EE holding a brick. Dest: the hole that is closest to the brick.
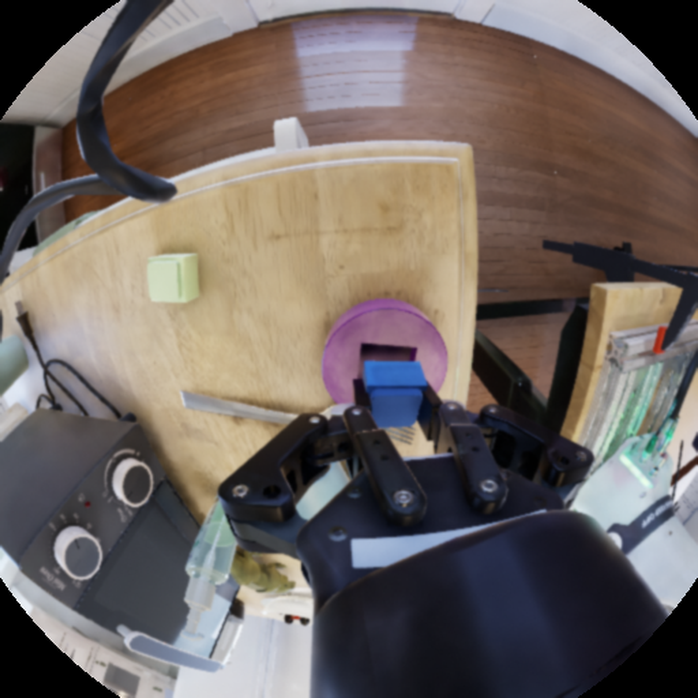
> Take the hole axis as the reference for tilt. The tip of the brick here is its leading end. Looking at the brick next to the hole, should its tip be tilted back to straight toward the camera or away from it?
Its tip should be tilted back away from the camera.
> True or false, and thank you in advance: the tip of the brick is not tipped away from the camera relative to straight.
True
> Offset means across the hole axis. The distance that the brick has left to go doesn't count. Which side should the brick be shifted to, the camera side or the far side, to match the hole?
The far side, 2.3 mm.
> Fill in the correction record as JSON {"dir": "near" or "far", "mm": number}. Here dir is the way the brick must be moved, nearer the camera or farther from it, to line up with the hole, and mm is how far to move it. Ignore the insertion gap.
{"dir": "far", "mm": 2.3}
